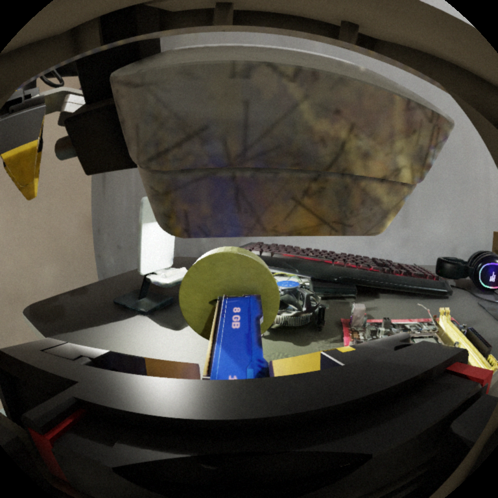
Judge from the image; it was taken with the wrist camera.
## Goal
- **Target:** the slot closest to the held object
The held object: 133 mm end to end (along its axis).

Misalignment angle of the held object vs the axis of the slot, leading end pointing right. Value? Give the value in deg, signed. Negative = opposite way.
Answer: 1
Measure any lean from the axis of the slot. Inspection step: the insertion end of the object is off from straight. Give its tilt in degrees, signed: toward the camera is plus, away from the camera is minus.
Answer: 10°
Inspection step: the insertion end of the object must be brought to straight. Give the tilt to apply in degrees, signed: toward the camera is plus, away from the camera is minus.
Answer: -10°
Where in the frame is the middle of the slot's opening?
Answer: [228, 302]
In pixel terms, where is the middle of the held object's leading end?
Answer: [239, 297]
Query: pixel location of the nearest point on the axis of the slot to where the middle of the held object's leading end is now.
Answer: [228, 305]
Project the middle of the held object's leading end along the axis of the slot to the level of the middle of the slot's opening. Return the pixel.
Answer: [239, 294]
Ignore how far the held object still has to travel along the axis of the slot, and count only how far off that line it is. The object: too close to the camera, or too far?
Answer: Too close
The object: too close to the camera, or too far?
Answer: Too close
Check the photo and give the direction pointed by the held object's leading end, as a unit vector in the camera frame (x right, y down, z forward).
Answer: [-0.01, -0.33, 0.95]
